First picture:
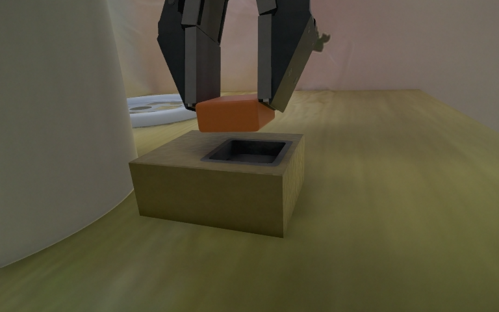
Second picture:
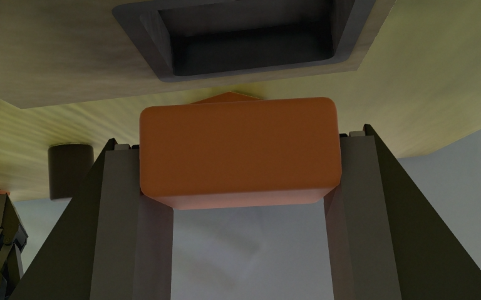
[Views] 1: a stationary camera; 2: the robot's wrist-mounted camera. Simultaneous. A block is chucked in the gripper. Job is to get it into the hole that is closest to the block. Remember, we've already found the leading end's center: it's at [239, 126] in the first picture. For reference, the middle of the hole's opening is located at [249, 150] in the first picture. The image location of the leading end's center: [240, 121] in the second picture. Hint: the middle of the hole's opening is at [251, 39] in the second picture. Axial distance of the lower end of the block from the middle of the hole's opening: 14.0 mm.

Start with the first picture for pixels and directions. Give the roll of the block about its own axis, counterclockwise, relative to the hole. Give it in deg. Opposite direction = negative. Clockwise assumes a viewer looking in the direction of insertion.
-1
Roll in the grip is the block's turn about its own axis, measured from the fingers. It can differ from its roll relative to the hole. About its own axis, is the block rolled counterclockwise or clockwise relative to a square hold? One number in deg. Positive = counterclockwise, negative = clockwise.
-1
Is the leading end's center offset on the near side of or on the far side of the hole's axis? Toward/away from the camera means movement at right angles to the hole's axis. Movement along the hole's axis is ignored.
Near side
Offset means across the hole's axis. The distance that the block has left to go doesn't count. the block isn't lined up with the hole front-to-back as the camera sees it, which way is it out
forward, toward the camera
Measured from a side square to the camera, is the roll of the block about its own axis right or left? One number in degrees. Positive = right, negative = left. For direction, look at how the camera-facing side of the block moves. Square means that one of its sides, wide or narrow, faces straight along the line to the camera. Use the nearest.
-23
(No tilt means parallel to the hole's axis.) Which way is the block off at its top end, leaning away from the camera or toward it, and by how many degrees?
Away from the camera, 3°
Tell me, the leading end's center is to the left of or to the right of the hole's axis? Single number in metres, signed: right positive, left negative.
-0.0046
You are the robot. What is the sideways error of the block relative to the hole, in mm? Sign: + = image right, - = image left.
-4.6 mm
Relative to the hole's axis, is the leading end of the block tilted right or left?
Right
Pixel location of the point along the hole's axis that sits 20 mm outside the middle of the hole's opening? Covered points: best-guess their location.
[247, 113]
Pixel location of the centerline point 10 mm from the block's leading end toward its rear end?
[237, 106]
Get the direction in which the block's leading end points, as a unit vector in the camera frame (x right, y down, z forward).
[0.10, 0.95, 0.30]
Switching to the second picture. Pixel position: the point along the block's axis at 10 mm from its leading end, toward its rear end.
[242, 175]
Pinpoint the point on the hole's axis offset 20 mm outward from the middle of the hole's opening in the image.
[263, 148]
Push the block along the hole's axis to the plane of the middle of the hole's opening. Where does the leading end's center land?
[232, 48]
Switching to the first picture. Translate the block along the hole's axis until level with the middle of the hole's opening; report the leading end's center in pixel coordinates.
[241, 151]
